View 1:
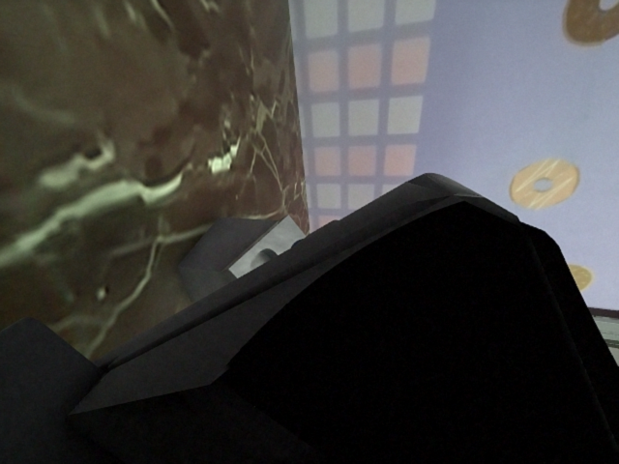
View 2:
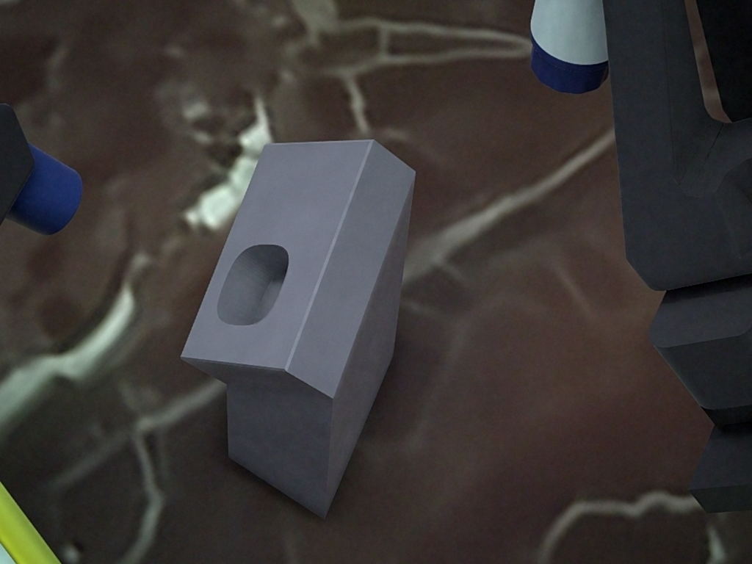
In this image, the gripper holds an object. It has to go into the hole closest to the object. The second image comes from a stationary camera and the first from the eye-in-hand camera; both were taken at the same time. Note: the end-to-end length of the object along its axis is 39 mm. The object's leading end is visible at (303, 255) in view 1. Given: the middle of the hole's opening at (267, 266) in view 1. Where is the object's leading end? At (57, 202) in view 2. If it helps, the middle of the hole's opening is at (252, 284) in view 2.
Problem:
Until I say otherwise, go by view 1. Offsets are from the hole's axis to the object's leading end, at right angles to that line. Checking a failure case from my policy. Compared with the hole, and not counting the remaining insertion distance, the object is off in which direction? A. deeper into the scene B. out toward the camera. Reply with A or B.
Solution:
B

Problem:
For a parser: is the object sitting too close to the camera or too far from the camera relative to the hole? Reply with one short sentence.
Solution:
It is too close to the camera.

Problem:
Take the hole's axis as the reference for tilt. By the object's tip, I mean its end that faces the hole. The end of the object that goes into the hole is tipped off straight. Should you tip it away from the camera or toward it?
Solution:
toward

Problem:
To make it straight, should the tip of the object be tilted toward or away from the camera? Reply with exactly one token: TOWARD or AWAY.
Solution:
TOWARD

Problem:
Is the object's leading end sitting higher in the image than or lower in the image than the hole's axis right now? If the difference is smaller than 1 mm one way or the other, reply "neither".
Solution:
neither
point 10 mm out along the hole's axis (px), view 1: (274, 264)
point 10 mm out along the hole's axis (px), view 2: (223, 266)
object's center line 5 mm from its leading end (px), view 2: (40, 193)
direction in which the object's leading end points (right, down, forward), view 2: [0.60, 0.34, 0.73]
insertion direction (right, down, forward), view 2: [0.63, 0.43, 0.65]
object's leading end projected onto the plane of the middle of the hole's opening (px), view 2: (235, 309)
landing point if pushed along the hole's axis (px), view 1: (258, 270)
